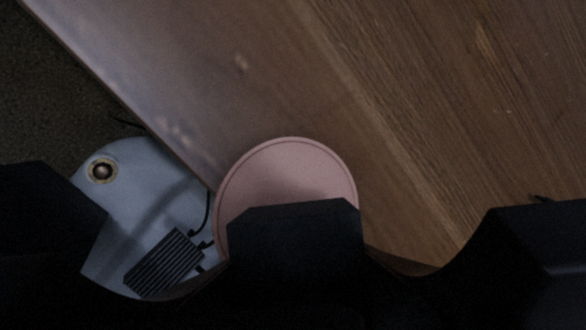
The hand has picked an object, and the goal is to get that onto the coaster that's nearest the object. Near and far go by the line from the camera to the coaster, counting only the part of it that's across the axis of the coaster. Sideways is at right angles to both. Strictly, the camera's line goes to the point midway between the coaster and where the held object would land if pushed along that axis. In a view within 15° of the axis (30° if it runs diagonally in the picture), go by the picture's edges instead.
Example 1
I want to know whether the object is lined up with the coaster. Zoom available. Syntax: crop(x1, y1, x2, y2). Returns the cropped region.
crop(140, 50, 420, 330)
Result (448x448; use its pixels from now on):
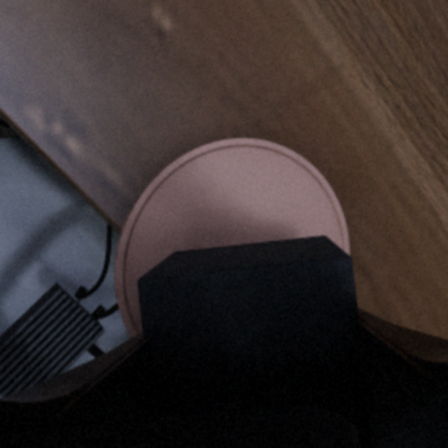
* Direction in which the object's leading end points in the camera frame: [0.04, 0.00, 1.00]
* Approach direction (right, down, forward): [-0.42, -0.05, 0.91]
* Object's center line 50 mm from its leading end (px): (255, 370)

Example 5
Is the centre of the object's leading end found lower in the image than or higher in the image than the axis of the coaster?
Lower

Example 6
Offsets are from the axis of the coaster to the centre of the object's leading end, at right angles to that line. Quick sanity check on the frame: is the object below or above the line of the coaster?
Below
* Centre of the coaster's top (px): (242, 265)
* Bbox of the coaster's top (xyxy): [122, 146, 341, 383]
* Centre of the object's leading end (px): (257, 318)
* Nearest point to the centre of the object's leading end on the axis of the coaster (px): (262, 274)

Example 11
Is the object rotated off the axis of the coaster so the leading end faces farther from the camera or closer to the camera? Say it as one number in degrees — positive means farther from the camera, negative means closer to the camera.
25

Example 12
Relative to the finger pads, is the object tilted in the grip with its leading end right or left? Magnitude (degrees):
Right, 1 degree
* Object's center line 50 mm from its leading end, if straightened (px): (343, 373)
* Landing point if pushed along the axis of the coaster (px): (238, 306)
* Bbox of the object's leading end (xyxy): [172, 234, 344, 401]
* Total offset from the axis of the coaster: 15.1 mm
